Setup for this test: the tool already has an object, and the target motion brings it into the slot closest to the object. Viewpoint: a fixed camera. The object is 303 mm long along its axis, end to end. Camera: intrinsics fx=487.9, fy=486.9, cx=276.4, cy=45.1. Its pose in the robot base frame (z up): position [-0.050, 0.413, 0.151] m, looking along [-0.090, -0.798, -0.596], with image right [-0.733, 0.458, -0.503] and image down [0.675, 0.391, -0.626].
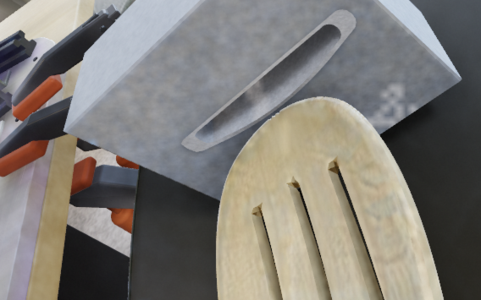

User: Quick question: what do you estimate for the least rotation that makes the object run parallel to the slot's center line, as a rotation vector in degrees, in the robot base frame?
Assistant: [4, -2, -2]

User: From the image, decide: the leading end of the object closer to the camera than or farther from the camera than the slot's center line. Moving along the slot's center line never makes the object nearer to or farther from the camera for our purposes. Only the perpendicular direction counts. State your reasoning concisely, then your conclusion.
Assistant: Leading end at (275, 116), slot at (269, 92)
Gap along the axis ≈ 6.0 mm
Pushed straight in, it lands at (273, 101)
Its miss has a component of 10.4 px farther from the camera
Scale that way ≈ 2.3 px/mm
Offset = 10.4 / 2.3 = 4.5 mm
=> farther

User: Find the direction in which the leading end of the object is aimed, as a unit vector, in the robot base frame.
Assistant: [-0.37, -0.93, 0.07]

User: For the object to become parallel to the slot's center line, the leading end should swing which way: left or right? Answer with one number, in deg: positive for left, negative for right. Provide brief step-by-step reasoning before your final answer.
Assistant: Leading end at (275, 116)
50 mm back along its center line: (317, 287)
If it were straight, that would be at (304, 285)
The difference has a component of 12.6 px right
At about 4.53 px/mm, that's 12.6 / 4.53 = 2.8 mm
Its tail end leans asin(2.8 / 50) = 3° that way, so its leading end points left
=> -3

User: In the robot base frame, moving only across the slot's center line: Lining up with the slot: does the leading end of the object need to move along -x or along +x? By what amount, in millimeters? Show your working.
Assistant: Move right ≈ -0.6 mm, along [-0.84, 0.37, -0.41]
Move farther from the camera ≈ -4.5 mm, along [0.38, -0.16, -0.91]
x: -0.6 × -0.84 + -4.5 × 0.38 = -1.2 mm
=> 1.2 mm -x

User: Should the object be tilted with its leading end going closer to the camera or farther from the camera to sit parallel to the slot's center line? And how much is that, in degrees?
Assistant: 3° farther
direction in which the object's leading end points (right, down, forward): [-0.19, -0.66, 0.73]
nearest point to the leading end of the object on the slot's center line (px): (271, 106)
